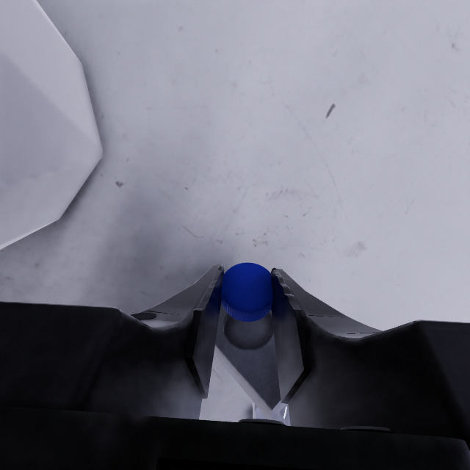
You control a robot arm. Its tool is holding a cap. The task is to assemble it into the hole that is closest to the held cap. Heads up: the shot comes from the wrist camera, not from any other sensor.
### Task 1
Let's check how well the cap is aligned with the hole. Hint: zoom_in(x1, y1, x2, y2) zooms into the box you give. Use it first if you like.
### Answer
zoom_in(190, 230, 330, 370)
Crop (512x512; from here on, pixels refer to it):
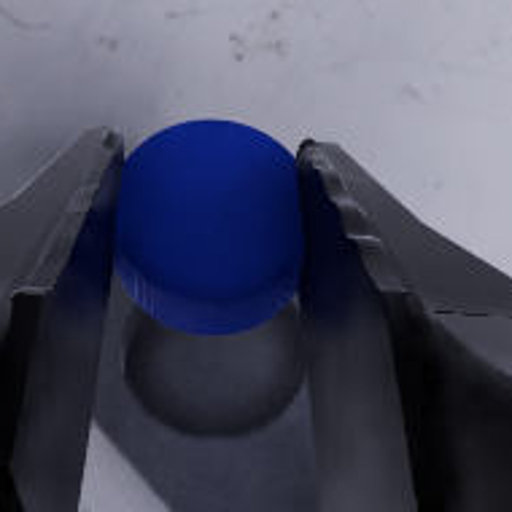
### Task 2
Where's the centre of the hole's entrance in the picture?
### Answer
(213, 344)
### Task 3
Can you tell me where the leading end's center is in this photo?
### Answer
(210, 240)
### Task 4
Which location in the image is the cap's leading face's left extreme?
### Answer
(111, 243)
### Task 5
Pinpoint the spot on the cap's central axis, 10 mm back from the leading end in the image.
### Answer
(212, 208)
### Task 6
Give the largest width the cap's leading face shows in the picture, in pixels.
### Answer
199
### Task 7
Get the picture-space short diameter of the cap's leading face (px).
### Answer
179
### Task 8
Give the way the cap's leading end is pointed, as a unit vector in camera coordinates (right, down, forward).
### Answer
[0.00, 0.65, 0.76]
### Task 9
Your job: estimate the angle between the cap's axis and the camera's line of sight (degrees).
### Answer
27
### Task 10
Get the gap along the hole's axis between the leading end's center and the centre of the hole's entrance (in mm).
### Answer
30.6
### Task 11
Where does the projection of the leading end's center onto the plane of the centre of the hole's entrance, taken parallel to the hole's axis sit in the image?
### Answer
(217, 341)
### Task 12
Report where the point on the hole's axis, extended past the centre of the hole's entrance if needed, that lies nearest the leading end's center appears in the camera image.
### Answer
(206, 243)
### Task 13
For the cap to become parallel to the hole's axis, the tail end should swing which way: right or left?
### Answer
Left
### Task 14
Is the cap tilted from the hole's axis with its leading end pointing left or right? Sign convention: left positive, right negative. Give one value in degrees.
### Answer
4
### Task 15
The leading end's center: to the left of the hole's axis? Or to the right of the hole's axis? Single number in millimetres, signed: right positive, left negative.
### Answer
0.6
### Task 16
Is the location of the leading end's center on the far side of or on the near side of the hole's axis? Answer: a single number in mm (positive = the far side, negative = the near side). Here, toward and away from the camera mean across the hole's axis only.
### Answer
0.5
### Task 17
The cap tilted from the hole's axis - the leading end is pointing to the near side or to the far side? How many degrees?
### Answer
8° to the far side
